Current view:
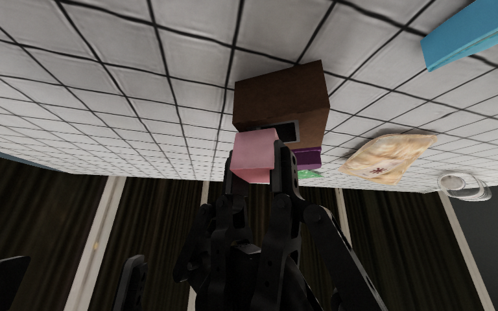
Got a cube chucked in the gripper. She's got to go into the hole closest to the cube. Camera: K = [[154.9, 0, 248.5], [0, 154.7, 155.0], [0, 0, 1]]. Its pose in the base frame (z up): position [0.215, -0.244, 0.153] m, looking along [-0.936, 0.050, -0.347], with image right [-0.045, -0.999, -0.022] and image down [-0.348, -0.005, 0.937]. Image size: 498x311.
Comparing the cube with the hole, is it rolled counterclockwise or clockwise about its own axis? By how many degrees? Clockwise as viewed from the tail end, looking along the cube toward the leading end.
3° counterclockwise
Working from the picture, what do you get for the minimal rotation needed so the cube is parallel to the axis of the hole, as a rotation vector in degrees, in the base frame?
[5, -6, 0]
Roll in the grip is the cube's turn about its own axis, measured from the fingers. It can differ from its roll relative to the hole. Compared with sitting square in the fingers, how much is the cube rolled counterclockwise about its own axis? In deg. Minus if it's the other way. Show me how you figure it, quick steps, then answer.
Across its leading end, its midline runs from (242, 142) to (279, 138)
Square in the fingers, that would run from (244, 144) to (278, 136)
So it's rolled about 11° clockwise
Answer: -11
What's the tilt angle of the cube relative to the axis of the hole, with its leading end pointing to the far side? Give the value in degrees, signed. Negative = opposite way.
+7
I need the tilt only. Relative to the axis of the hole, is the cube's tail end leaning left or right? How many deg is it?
4° left
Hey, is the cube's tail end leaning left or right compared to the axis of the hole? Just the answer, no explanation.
left
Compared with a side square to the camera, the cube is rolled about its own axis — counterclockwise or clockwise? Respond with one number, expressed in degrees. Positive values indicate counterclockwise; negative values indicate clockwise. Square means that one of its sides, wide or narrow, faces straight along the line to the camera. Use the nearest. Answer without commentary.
+20
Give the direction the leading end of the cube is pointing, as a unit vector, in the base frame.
[-0.11, -0.08, -0.99]
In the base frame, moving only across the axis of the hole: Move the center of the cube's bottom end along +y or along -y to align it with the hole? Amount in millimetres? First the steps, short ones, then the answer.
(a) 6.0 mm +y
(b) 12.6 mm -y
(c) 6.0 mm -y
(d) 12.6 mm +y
Move right ≈ 12.7 mm, along [0.08, -1.00, 0.00]
Move to the far side ≈ -0.8 mm, along [-1.00, -0.08, 0.00]
y: 12.7 × -1.0 + -0.8 × -0.08 = -12.6 mm
Answer: b
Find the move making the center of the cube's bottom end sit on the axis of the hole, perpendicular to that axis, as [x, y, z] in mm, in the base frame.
[1.8, -12.6, 0.0]
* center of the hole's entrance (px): (275, 135)
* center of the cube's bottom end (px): (260, 140)
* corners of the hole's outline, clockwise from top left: (250, 128), (294, 122), (296, 140), (260, 145)
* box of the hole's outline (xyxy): [250, 122, 296, 145]
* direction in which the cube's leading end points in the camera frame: [0.11, -0.89, 0.45]
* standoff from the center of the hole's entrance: 4.3 mm
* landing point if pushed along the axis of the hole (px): (260, 136)
